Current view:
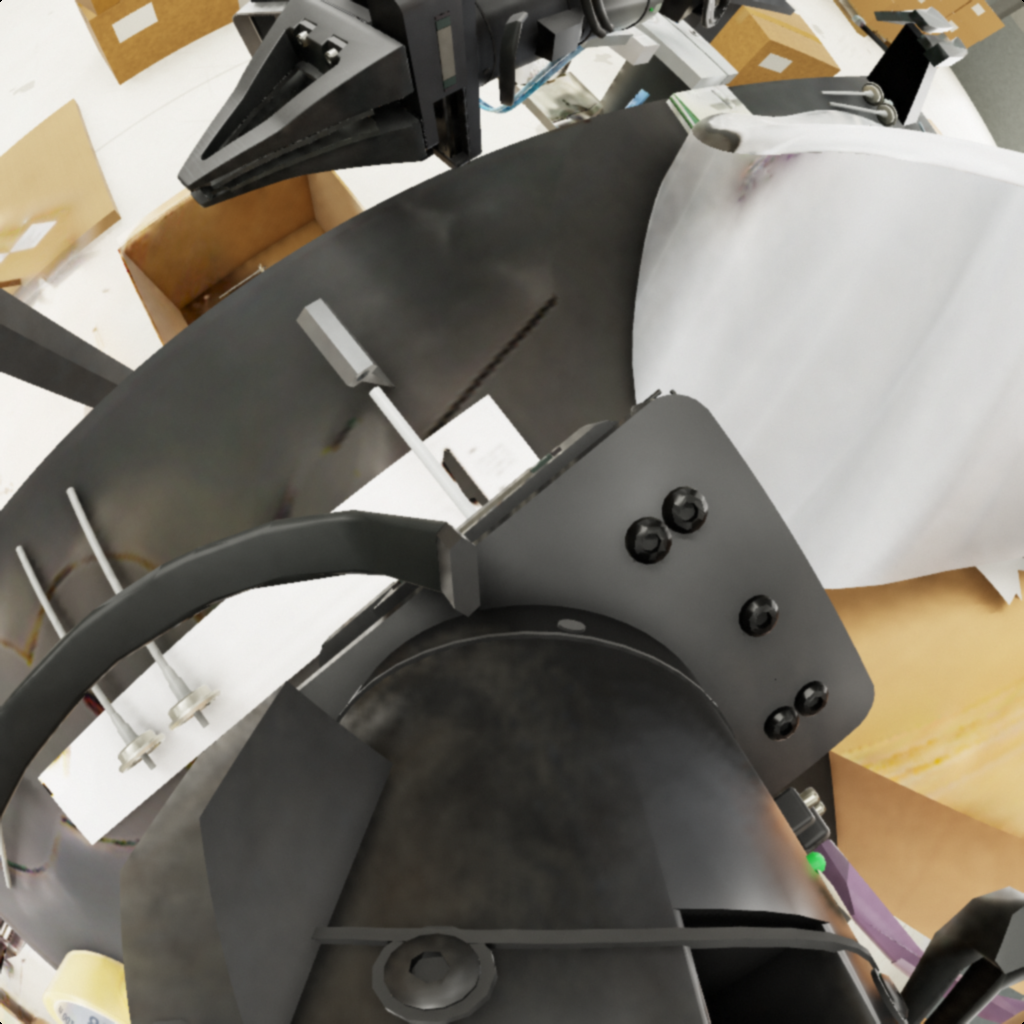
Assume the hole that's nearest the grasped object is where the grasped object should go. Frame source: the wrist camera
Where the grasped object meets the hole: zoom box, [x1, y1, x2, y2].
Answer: [330, 330, 450, 450]
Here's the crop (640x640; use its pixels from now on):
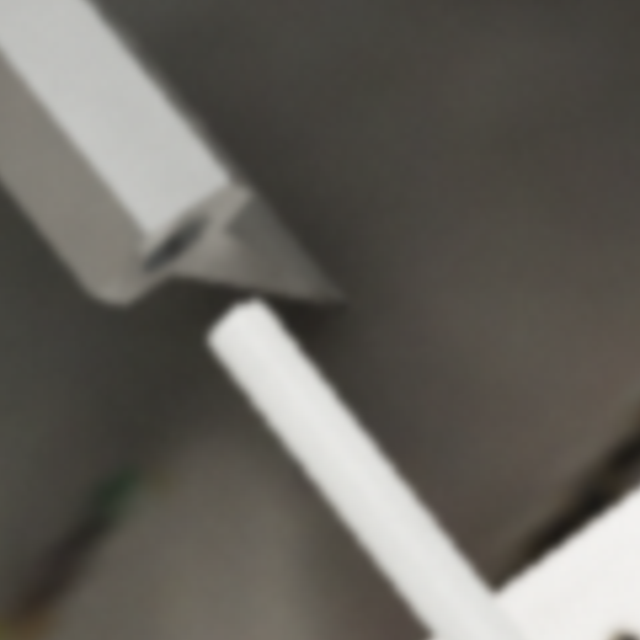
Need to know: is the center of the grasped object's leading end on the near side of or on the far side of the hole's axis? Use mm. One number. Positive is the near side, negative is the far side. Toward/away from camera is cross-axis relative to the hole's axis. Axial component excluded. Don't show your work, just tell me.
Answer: 0
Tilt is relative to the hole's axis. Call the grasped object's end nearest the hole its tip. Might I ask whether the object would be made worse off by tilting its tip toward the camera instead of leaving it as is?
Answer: No
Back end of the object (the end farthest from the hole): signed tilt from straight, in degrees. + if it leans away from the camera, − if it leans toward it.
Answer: -14°
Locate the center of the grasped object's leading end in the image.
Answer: (237,324)
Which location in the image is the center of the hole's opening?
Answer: (176,244)
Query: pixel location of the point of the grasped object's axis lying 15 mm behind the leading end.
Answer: (363,487)
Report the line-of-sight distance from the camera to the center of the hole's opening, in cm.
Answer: 18.2 cm
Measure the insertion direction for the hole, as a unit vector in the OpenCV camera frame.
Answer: [-0.62, -0.77, -0.15]
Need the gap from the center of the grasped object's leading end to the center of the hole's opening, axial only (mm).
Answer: 7
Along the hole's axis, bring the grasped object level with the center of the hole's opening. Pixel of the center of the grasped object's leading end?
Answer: (173,245)
